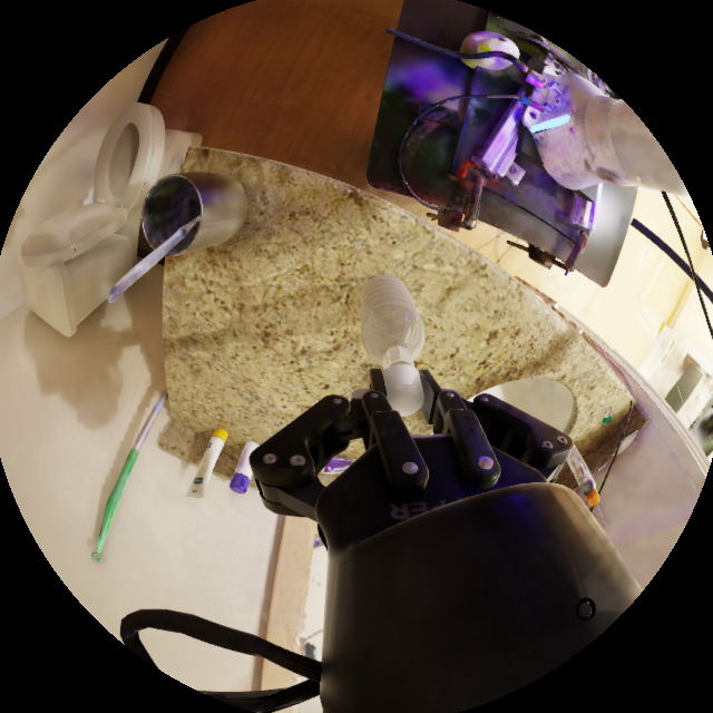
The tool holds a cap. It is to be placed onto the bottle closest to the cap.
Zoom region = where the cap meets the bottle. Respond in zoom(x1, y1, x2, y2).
zoom(350, 310, 470, 430)
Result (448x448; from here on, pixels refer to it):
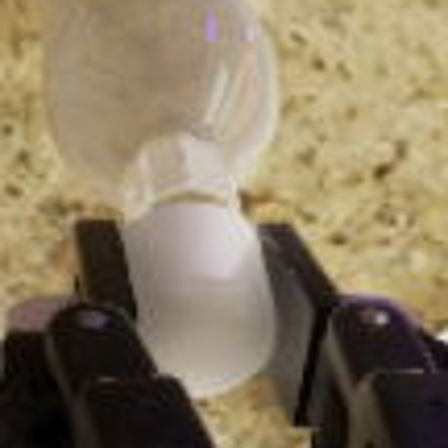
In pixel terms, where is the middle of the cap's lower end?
[183, 260]
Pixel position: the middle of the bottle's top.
[187, 232]
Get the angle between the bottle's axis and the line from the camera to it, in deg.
38 degrees
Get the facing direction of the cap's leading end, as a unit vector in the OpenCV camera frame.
[-0.01, -0.64, 0.76]
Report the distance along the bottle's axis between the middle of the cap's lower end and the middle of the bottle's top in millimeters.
14 mm
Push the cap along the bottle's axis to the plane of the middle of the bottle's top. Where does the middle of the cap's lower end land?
[175, 215]
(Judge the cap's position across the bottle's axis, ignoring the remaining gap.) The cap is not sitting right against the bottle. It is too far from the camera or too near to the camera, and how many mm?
Too near to the camera, by 5 mm.
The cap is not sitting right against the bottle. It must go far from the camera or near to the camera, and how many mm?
Far from the camera, by 5 mm.
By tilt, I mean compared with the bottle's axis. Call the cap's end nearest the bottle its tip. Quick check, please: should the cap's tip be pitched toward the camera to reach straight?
No
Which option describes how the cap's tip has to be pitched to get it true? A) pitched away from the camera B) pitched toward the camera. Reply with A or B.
A
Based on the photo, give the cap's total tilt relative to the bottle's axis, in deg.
7 degrees
